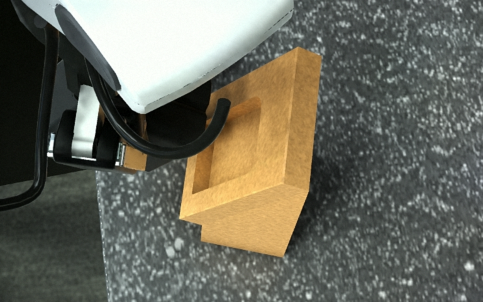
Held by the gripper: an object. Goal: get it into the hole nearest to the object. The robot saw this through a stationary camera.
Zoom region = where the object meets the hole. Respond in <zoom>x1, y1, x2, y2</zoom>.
<zoom>40, 10, 320, 290</zoom>
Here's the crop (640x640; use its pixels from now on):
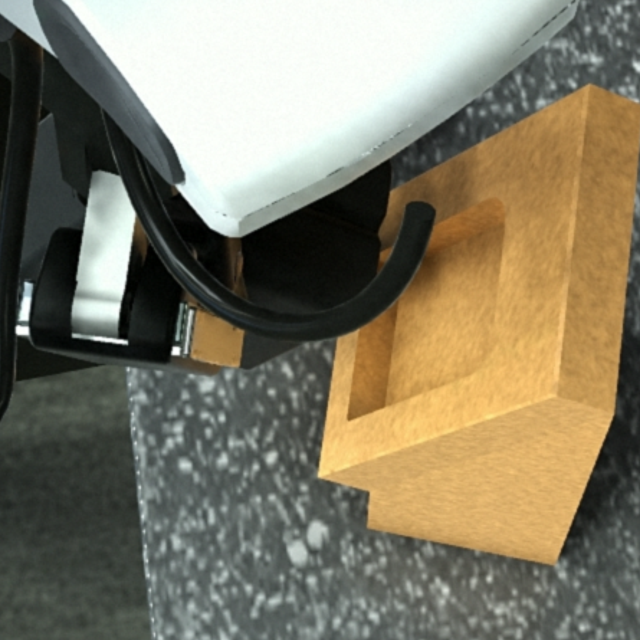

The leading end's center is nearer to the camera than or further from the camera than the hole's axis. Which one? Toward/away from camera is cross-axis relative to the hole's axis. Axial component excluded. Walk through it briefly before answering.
Leading end at (323, 263), hole at (424, 309)
Gap along the axis ≈ 21.4 mm
Pushed straight in, it lands at (399, 288)
Its miss has a component of 30.8 px further from the camera
Scale that way ≈ 1.88 px/mm
Offset = 30.8 / 1.88 = 16.4 mm
Answer: Further

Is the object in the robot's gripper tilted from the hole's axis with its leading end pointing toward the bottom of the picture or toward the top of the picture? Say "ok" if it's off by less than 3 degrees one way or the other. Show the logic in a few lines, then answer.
Leading end at (323, 263)
50 mm back along its center line: (131, 197)
If it were straight, that would be at (132, 200)
The difference has a component of 2.8 px toward the top of the picture
At about 4.38 px/mm, that's 2.8 / 4.38 = 0.6 mm
Its tail end leans asin(0.6 / 50) = 1° that way, so its leading end points toward the bottom of the picture
Answer: ok

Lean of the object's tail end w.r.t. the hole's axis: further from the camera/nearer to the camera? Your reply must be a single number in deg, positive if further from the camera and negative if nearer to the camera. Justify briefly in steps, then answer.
If it were straight, the object would be seen about 66° from end-on
It's seen about 67° from end-on
Its tail end leans 67 - 66 = 1° further from the camera, so its leading end points nearer to the camera
Answer: 1
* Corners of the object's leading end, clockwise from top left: (278, 218), (400, 145), (373, 314), (251, 372)
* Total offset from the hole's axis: 16.7 mm
